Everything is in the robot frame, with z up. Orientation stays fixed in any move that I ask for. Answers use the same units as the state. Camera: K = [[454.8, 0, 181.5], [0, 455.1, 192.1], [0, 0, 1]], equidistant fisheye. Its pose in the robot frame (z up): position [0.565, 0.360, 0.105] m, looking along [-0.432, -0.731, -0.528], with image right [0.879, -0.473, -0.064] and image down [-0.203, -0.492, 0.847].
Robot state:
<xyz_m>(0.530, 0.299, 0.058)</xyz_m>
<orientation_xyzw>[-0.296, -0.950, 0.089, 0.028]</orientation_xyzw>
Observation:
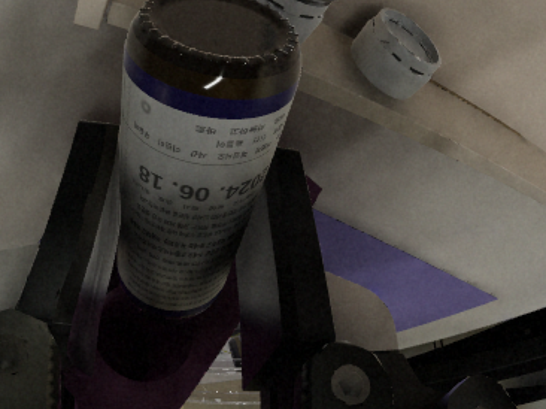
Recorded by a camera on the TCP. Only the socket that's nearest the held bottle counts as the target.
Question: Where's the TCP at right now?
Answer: (0.530, 0.299, 0.058)
